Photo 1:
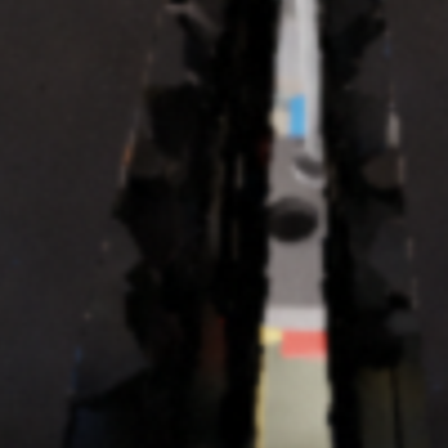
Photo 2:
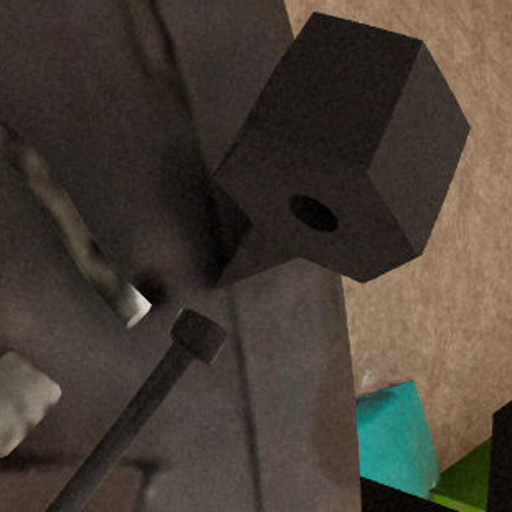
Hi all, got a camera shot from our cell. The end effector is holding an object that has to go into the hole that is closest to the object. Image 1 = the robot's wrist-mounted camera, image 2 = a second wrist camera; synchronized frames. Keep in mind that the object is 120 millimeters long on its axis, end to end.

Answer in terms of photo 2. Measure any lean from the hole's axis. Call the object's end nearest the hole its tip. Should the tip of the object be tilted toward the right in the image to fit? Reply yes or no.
no

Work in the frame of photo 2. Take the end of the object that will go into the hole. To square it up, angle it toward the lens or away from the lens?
Away from the lens

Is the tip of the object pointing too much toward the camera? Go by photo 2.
Yes

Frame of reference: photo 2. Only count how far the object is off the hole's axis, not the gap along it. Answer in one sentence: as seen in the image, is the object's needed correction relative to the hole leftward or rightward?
Its needed correction is rightward.

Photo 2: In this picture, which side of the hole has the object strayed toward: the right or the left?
It has strayed toward the left.
